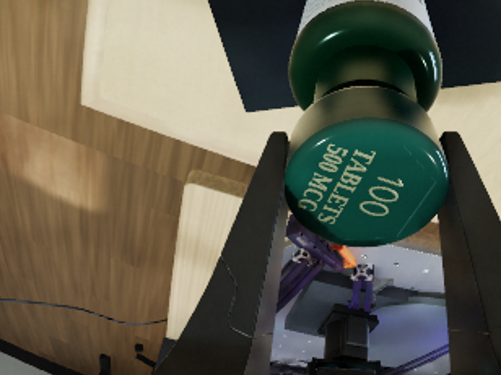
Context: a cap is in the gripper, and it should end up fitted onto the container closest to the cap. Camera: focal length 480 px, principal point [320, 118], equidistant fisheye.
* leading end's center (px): [363, 150]
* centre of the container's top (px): [365, 125]
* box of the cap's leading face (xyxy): [289, 84, 437, 205]
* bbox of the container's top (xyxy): [310, 79, 419, 165]
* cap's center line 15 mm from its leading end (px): [366, 186]
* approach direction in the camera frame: [0.08, -0.60, 0.80]
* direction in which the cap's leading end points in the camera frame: [0.03, -0.53, 0.85]
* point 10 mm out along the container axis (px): [365, 148]
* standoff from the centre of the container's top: 10.4 mm
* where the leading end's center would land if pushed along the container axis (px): [364, 126]
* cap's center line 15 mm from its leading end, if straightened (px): [363, 190]
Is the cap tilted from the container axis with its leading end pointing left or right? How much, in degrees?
left, 3 degrees
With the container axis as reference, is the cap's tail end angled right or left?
right
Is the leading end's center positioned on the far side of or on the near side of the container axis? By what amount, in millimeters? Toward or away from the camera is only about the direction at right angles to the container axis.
far side, 0.3 mm
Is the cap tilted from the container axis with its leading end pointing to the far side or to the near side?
far side
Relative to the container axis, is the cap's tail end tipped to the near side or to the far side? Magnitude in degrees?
near side, 5 degrees
